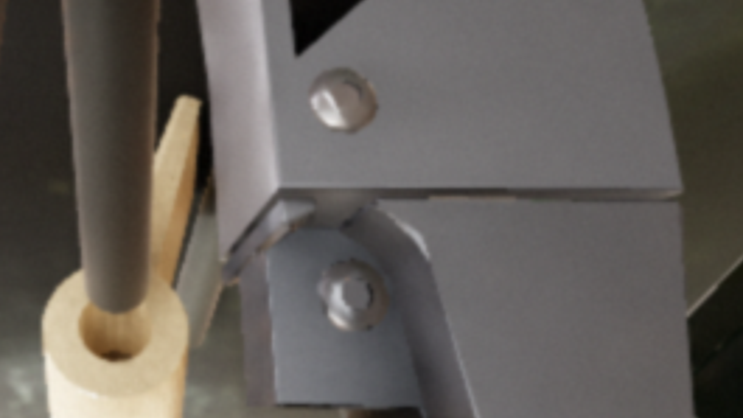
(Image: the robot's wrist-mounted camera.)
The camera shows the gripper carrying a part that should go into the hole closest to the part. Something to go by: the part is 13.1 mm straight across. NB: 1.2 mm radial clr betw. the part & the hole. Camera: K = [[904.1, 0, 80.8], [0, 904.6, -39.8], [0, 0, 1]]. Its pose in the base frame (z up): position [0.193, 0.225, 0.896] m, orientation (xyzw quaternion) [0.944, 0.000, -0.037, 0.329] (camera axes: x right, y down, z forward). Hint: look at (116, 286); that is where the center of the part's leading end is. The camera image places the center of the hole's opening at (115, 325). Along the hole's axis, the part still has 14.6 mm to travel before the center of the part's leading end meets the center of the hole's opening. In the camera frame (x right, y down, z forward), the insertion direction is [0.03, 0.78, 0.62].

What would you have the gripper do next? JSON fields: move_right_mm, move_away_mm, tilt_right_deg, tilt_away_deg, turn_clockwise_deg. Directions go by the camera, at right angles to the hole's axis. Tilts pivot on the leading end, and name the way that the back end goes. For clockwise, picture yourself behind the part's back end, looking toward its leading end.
{"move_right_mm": -0.3, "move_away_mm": -0.2, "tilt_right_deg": 1, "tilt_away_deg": 6, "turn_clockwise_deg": 0}
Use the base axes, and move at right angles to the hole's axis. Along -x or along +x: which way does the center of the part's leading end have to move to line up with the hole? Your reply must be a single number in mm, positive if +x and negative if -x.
0
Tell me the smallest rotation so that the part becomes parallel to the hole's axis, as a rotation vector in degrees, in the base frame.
[-6, 0, 0]
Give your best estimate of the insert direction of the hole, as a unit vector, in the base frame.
[0.00, -1.00, 0.00]
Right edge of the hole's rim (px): (153, 326)
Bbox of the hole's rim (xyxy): [78, 291, 153, 362]
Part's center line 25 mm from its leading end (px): (115, 221)
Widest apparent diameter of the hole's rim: 76 px
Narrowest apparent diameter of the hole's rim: 70 px
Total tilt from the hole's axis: 5.5 deg
